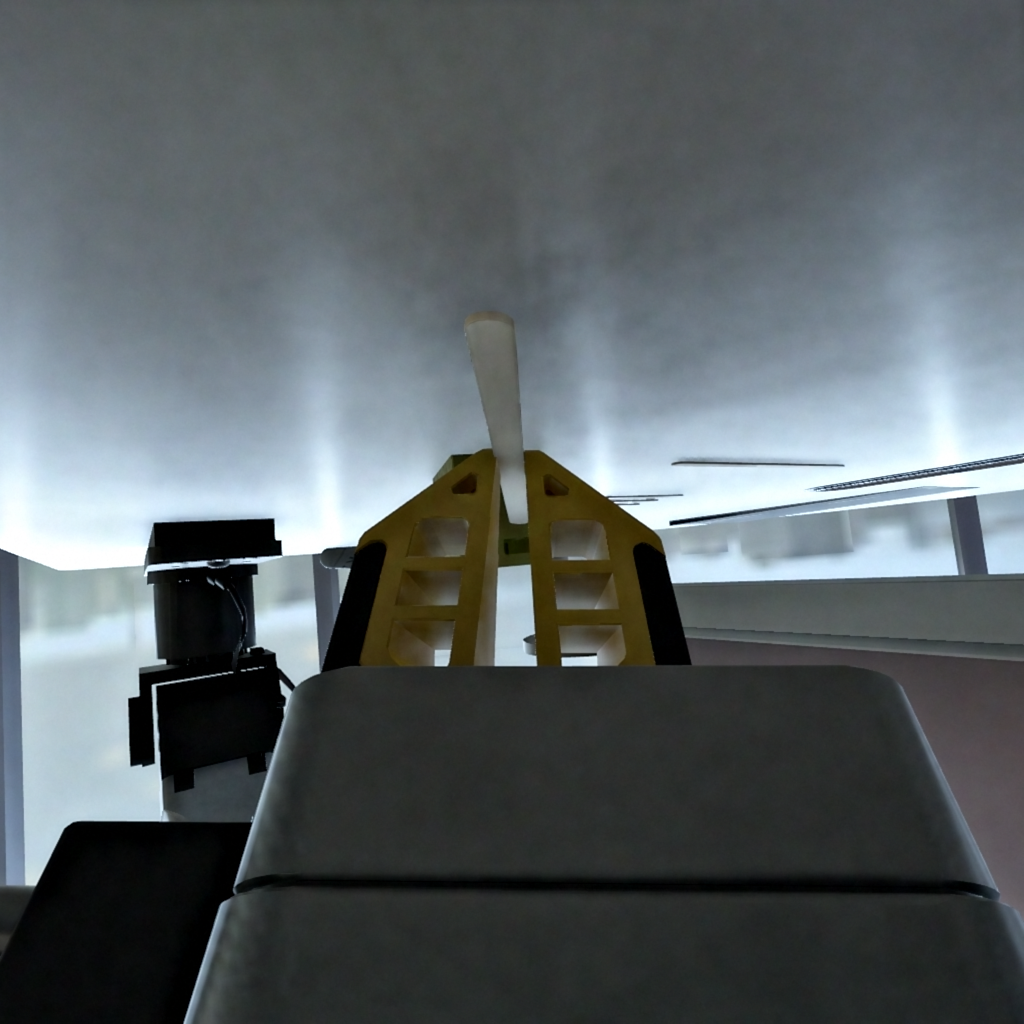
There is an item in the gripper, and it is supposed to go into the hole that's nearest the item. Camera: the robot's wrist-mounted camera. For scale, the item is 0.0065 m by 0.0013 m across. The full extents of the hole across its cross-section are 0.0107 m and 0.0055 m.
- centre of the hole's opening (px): [518, 545]
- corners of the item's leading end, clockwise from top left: [511, 520], [526, 520], [526, 523], [511, 523]
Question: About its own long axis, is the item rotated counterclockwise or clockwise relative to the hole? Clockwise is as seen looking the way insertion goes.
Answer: clockwise
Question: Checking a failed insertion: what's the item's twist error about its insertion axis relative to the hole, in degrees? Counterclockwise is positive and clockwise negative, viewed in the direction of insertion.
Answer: -6°
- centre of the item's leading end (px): [519, 522]
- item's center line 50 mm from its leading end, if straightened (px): [567, 505]
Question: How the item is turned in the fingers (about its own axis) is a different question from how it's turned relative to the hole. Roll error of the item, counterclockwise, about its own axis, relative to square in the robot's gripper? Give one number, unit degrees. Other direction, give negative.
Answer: -1
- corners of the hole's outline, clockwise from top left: [503, 539], [532, 536], [533, 552], [504, 554]
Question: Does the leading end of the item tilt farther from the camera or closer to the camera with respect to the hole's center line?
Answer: farther
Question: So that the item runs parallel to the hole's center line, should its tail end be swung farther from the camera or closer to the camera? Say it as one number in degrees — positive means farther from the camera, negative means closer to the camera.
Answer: 15
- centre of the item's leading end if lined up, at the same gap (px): [520, 545]
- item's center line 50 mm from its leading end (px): [514, 488]
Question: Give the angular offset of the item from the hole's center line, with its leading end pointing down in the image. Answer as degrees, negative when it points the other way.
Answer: 9
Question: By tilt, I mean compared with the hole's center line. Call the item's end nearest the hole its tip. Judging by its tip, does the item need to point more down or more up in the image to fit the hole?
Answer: up
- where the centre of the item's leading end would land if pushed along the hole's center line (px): [516, 522]
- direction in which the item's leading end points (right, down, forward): [0.04, 0.20, 0.98]
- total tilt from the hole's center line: 18°
